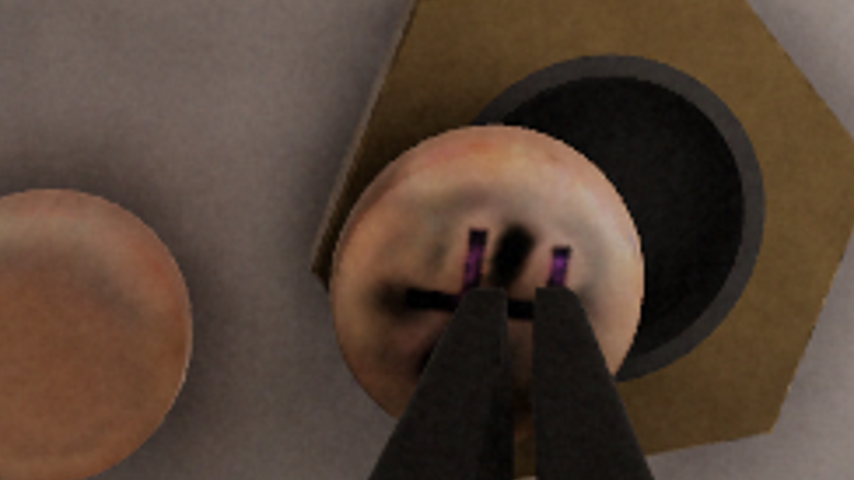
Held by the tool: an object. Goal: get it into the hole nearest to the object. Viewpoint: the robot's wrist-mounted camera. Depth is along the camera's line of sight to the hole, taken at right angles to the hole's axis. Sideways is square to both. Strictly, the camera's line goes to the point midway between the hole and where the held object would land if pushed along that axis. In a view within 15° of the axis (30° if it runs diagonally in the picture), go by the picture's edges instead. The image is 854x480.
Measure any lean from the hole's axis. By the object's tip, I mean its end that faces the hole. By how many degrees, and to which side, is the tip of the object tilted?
8° to the right
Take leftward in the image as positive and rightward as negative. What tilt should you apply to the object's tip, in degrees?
8°
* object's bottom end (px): [488, 263]
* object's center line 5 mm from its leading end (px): [486, 282]
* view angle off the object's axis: 19°
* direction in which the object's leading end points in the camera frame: [0.03, -0.14, 0.99]
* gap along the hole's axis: 6.9 mm
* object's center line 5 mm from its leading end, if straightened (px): [494, 279]
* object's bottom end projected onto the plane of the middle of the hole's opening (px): [480, 243]
